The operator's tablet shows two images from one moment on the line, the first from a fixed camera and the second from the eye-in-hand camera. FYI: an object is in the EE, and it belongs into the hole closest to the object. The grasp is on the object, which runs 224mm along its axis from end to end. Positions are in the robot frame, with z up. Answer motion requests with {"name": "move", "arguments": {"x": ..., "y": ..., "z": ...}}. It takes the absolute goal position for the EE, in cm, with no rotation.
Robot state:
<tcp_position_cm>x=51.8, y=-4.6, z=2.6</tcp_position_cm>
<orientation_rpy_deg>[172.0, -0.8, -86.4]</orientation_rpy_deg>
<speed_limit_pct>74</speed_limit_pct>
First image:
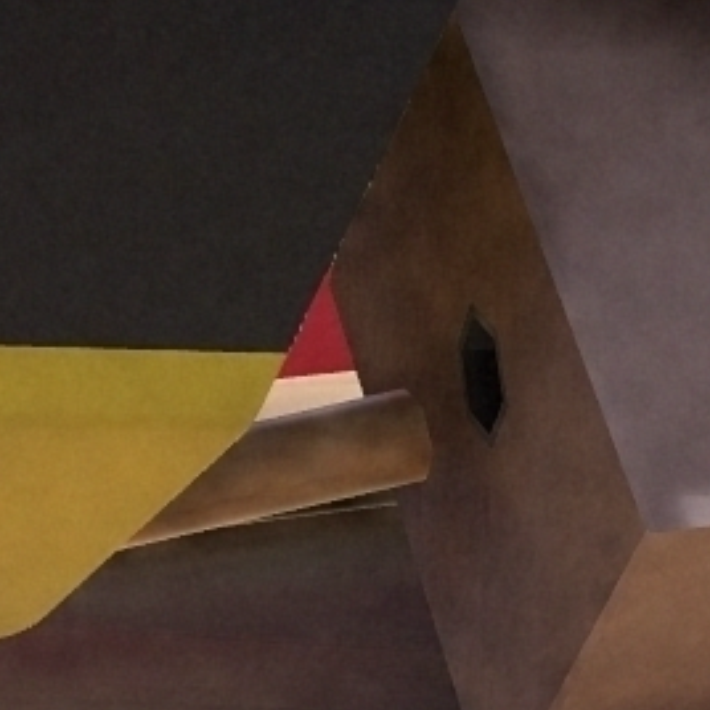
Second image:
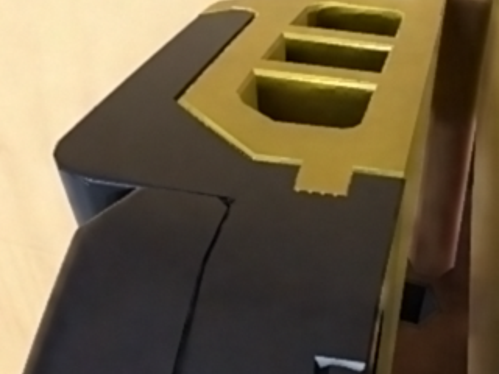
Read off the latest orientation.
[172.0, -0.8, -86.4]
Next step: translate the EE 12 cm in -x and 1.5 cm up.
{"name": "move", "arguments": {"x": 39.8, "y": -4.6, "z": 4.1}}
